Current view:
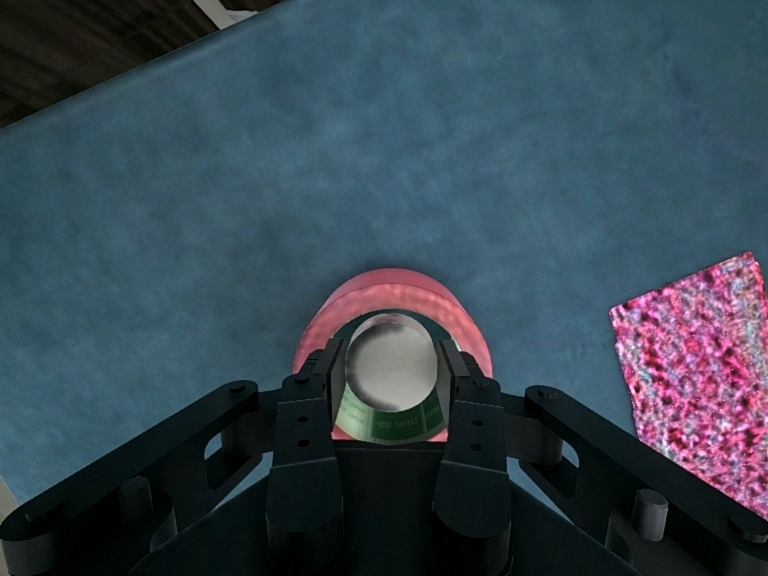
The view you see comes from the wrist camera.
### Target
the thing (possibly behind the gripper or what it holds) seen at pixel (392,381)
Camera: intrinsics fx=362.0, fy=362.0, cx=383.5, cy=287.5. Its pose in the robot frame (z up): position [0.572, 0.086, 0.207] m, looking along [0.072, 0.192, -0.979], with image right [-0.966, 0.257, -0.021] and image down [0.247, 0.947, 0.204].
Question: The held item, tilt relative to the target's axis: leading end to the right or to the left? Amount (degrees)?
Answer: 0°
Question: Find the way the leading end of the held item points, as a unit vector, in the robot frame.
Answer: [0.00, 0.01, -1.00]
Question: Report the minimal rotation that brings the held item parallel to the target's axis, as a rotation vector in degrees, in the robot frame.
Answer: [-1, 0, 0]
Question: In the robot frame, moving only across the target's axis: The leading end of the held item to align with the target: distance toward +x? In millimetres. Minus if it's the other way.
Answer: 3.8
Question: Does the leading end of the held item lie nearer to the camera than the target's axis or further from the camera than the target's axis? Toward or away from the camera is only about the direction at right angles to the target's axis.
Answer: nearer
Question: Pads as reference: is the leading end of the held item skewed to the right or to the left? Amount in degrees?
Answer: 0°
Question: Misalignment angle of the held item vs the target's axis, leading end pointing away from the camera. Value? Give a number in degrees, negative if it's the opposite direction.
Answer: 1
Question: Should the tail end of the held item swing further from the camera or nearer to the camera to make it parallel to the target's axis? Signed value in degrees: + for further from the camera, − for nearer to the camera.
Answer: 1
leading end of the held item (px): x=391, y=353
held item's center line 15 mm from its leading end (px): x=391, y=366
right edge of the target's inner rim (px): x=468, y=382
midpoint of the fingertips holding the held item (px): x=391, y=365
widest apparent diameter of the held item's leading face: 85 px
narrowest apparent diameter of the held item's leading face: 80 px
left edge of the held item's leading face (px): x=348, y=353
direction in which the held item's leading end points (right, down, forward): [0.02, -0.19, 0.98]
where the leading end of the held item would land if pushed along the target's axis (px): x=391, y=349
